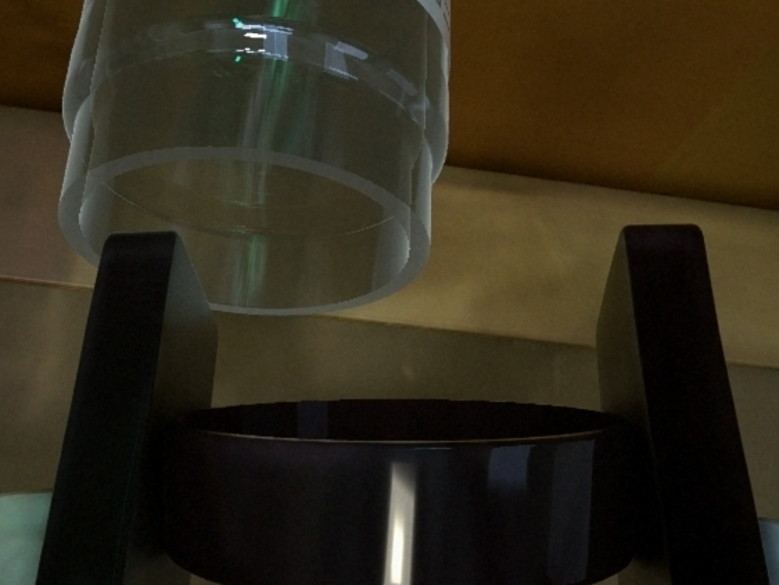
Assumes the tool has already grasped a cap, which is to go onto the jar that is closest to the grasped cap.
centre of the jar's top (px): [245, 245]
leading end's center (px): [395, 415]
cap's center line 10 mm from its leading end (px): [396, 520]
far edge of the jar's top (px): [252, 314]
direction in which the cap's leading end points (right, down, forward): [0.00, -1.00, 0.04]
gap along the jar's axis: 1.8 cm
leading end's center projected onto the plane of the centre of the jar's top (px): [401, 251]
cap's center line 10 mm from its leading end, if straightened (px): [392, 520]

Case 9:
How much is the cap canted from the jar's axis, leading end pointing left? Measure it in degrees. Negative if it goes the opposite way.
4

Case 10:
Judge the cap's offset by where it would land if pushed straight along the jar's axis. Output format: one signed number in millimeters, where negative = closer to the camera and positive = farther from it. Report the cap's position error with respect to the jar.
-1

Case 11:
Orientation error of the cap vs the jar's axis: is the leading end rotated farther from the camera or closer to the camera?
closer
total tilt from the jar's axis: 22 degrees
